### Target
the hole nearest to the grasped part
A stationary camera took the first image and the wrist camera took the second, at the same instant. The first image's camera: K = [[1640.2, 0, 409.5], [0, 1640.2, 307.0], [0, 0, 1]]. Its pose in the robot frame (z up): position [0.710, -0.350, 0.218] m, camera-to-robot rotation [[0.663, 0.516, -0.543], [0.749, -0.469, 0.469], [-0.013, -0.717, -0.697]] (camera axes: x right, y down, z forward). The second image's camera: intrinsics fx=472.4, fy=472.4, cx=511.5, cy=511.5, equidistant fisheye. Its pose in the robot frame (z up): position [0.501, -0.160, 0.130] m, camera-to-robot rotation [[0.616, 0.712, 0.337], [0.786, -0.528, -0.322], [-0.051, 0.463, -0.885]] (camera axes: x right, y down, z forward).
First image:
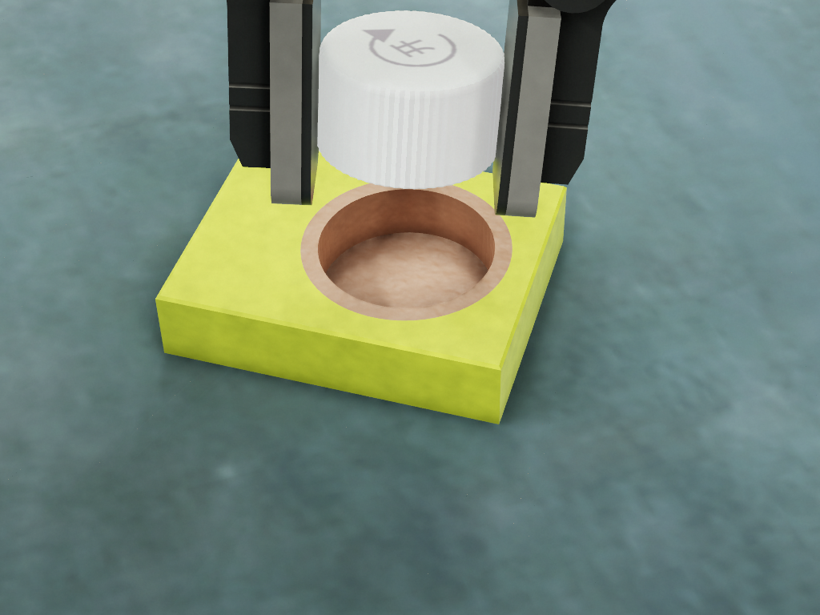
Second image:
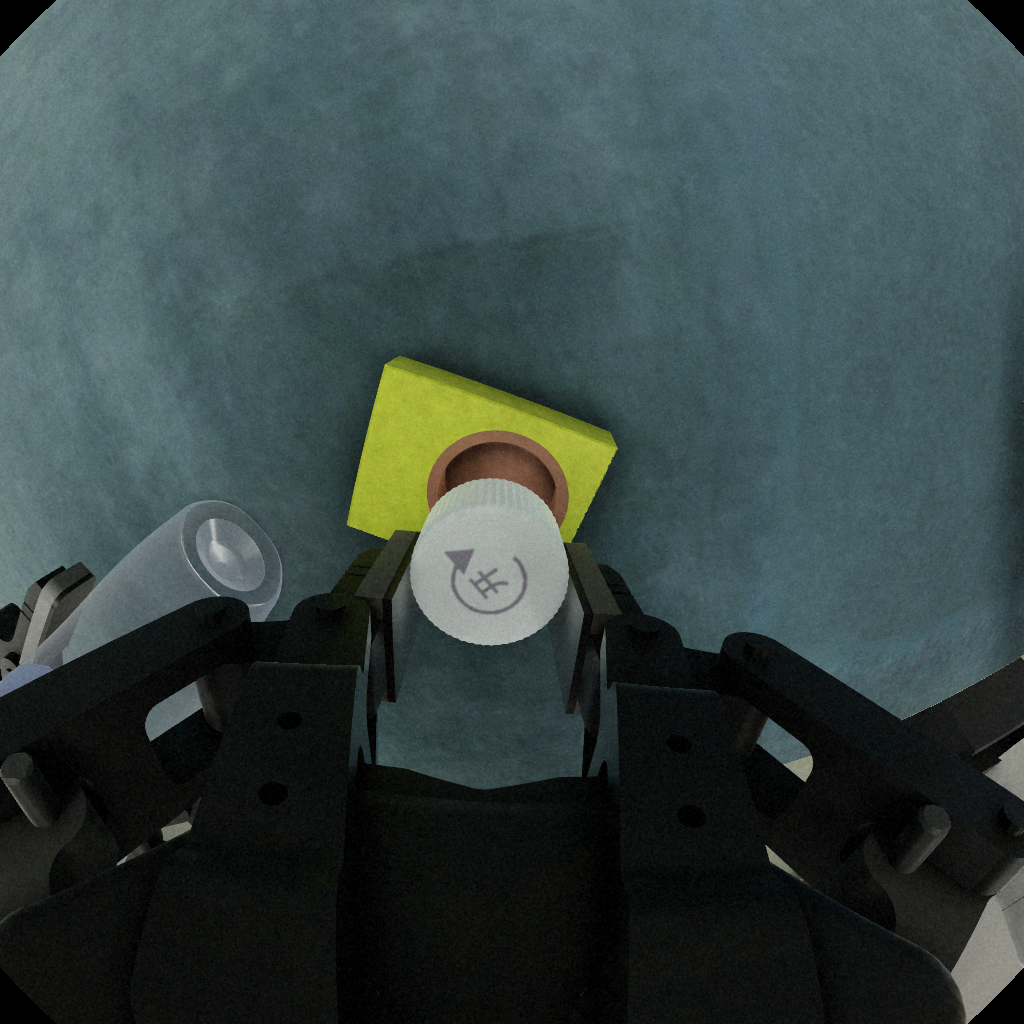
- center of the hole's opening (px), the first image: (406, 246)
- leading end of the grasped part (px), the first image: (407, 143)
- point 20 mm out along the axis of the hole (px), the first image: (404, 162)
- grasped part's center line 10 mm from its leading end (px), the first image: (410, 92)
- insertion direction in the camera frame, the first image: [0.01, 0.72, 0.70]
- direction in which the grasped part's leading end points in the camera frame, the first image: [-0.05, 0.82, 0.57]
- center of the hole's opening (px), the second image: (497, 498)
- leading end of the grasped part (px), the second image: (490, 545)
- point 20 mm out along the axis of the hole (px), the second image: (490, 535)
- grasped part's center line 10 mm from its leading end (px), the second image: (489, 563)
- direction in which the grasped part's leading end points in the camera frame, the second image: [-0.02, -0.32, 0.95]
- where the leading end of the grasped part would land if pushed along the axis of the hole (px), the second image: (498, 498)
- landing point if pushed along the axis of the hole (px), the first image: (409, 246)

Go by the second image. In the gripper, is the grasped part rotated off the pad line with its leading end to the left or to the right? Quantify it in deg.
0°

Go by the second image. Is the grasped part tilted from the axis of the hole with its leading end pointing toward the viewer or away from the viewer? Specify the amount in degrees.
10° away

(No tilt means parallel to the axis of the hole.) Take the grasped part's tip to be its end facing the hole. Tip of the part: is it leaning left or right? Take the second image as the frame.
Left.

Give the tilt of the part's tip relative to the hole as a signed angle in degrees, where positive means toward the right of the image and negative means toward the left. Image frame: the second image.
-3°
